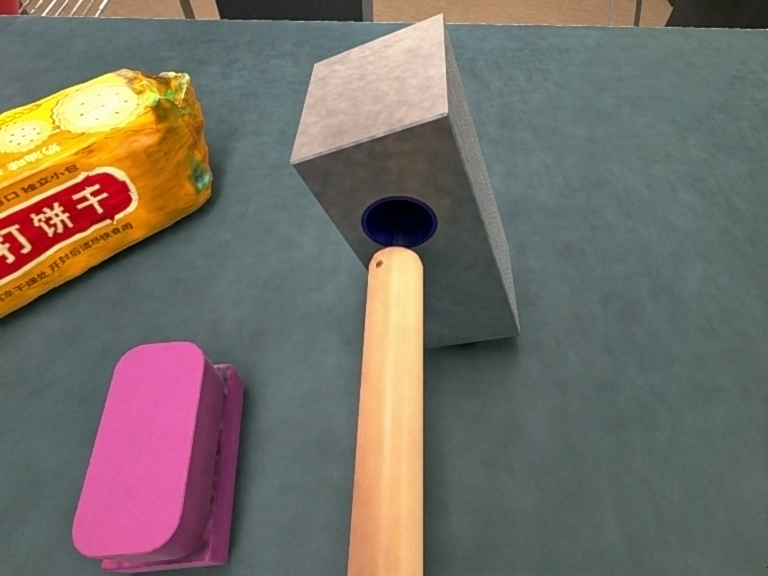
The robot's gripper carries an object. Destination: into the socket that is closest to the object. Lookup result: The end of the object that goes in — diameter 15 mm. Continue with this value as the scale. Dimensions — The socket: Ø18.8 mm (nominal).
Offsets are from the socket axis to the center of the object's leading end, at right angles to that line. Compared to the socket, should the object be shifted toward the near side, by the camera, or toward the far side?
Toward the near side, 5.3 mm.

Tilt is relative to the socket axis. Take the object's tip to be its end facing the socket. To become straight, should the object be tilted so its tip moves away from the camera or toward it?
It should be tilted so its tip moves away from the camera.

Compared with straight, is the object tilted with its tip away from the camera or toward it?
It's tilted with its tip toward the camera.
